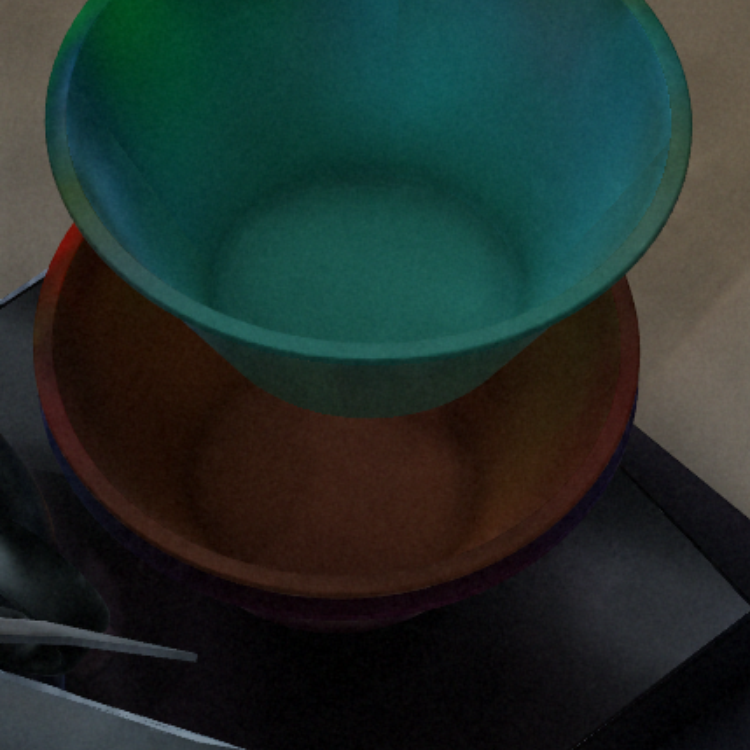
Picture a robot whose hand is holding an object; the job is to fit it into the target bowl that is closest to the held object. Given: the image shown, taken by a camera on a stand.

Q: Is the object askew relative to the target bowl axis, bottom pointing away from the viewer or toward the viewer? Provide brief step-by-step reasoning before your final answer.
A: If it were straight, the object would be seen about 36° from end-on
It's seen about 40° from end-on
Its upper end leans 40 - 36 = 4° away from the viewer, so its bottom points toward the viewer
So: Toward
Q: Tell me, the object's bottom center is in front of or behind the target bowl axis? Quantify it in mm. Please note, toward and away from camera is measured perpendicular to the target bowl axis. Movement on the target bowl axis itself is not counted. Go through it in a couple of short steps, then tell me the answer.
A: Bottom at (366, 297), target bowl at (338, 337)
Gap along the axis ≈ 14.2 mm
Pushed straight in, it lands at (365, 340)
Its miss has a component of 1.5 px toward the viewer
Scale that way ≈ 4.07 px/mm
Offset = 1.5 / 4.07 = 0.4 mm
So: 0.4 mm in front
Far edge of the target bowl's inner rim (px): (346, 117)
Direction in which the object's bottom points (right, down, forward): [-0.05, 0.65, 0.76]
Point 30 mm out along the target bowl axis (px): (340, 246)
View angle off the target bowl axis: 36 degrees
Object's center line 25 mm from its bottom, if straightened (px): (369, 220)
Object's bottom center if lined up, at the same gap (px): (339, 295)
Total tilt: 4 degrees
